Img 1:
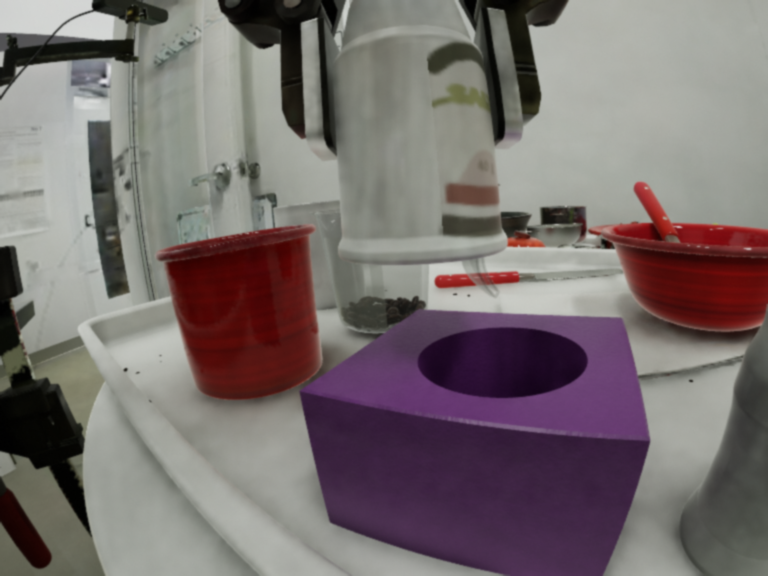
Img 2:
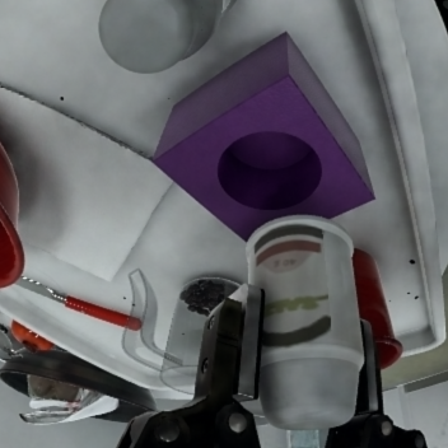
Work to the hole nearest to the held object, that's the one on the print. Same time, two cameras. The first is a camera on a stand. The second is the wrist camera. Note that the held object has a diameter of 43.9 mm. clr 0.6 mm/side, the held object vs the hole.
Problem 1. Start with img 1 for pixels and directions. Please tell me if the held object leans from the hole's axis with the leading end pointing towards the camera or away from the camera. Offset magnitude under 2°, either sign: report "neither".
neither

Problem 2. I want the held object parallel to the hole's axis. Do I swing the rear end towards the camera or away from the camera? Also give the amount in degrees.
0°

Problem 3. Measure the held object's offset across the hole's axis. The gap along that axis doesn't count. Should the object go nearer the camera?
Yes

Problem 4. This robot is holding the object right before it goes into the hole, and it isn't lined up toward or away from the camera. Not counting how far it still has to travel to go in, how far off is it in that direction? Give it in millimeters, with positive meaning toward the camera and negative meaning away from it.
-5 mm

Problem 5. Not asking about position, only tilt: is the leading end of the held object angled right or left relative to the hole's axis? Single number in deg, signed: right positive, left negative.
-1

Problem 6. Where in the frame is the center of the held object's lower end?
[423, 251]

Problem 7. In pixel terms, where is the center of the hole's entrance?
[502, 355]

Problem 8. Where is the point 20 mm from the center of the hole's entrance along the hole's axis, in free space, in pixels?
[501, 281]

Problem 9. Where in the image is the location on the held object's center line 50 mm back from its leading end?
[408, 64]

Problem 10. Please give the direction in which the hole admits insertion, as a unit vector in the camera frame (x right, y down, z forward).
[0.10, 0.97, 0.21]

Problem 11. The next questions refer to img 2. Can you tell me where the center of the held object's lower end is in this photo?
[299, 249]

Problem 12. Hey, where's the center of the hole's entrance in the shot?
[269, 174]

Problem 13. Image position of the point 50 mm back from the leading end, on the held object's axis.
[306, 365]

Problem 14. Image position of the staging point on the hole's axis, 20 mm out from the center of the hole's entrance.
[269, 208]

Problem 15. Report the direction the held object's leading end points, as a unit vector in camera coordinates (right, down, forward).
[-0.06, -0.72, 0.69]

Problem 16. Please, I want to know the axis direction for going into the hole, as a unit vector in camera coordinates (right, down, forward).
[-0.07, -0.73, 0.68]

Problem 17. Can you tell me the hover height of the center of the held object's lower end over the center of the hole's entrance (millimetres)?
28 mm

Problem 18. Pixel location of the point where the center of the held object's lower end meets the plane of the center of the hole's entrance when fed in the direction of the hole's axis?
[296, 200]

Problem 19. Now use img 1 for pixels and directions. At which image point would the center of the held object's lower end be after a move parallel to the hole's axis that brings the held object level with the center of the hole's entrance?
[430, 350]

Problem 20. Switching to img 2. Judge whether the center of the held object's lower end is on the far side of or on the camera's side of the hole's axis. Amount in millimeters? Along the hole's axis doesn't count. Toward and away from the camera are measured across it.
Far side, 17 mm

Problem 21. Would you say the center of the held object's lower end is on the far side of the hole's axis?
Yes
